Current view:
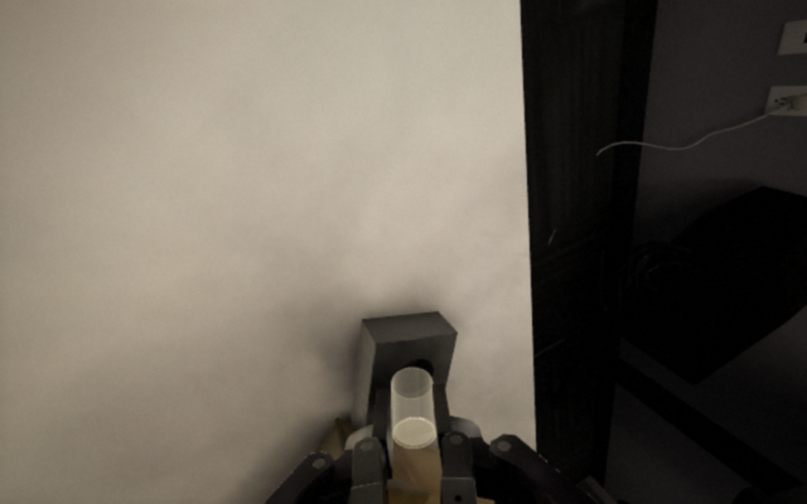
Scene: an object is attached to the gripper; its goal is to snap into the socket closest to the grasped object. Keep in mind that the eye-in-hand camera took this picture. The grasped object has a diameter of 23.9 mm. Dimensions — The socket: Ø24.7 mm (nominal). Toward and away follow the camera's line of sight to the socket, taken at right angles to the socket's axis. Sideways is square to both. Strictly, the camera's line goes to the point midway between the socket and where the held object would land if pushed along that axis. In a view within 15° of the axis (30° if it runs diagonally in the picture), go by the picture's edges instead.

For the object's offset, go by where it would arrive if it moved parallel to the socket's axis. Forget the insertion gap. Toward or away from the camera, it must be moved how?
Away from the camera
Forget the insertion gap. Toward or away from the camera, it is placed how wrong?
Too much toward the camera
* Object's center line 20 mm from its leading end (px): (413, 412)
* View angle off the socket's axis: 49°
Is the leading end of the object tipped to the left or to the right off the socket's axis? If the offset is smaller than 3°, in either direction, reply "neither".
Right
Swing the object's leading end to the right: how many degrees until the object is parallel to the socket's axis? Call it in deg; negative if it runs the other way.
-20
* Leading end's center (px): (411, 383)
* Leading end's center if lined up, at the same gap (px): (420, 384)
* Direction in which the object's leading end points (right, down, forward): [-0.01, -0.41, 0.91]
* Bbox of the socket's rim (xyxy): [395, 358, 433, 393]
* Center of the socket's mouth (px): (415, 376)
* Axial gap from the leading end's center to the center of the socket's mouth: 7.2 mm
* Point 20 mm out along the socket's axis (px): (430, 400)
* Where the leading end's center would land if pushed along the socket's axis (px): (406, 375)
